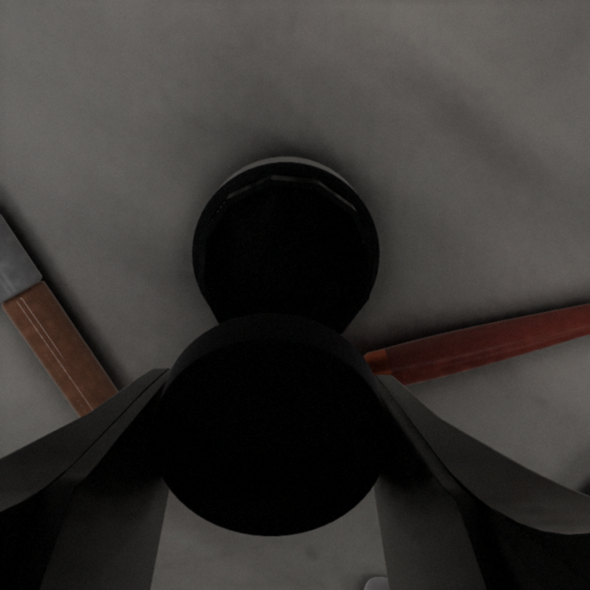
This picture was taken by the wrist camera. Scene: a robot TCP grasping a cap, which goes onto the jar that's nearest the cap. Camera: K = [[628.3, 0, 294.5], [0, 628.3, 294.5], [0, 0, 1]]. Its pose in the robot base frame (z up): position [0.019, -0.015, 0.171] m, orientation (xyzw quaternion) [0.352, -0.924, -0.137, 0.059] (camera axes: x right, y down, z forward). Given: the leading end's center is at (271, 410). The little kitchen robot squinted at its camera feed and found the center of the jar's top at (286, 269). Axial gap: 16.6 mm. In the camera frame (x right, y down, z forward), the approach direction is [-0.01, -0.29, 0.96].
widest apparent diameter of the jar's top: 178 px
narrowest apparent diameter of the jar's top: 169 px
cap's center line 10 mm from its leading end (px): (270, 438)
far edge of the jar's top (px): (283, 352)
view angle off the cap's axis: 33 degrees
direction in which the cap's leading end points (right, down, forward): [-0.01, -0.39, 0.92]
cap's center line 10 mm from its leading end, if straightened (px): (270, 433)
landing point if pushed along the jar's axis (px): (273, 378)
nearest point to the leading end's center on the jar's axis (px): (286, 289)
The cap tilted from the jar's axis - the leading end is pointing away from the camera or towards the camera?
towards
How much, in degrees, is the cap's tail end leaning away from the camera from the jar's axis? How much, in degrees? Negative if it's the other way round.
6
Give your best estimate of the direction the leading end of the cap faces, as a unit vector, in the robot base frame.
[0.06, -0.07, -1.00]
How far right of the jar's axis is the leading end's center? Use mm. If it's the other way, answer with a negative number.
-2
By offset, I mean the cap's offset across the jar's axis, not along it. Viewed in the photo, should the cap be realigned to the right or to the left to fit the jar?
Right
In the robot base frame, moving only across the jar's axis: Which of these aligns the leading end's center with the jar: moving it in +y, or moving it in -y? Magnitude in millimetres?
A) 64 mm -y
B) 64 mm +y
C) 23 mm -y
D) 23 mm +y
C
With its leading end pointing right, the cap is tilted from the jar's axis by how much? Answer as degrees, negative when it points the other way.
0
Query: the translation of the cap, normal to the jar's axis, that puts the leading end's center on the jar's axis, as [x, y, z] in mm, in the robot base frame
[16.0, -22.8, 0.0]
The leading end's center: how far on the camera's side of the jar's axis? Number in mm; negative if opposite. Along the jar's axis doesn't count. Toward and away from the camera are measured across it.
-28
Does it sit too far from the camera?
Yes.
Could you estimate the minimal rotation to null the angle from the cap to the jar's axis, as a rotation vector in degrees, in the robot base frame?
[4, 4, 0]
